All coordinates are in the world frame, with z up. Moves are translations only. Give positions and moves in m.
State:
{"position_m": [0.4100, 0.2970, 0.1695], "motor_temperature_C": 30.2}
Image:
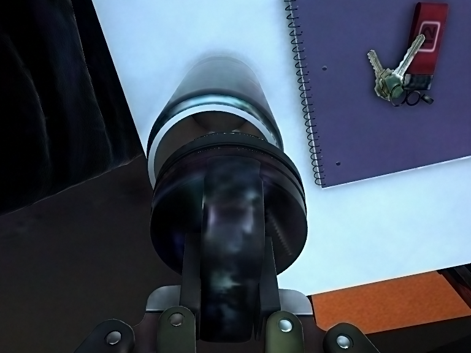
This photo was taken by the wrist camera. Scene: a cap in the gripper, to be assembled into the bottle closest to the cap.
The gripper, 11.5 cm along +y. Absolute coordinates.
[0.4100, 0.4120, 0.1695]
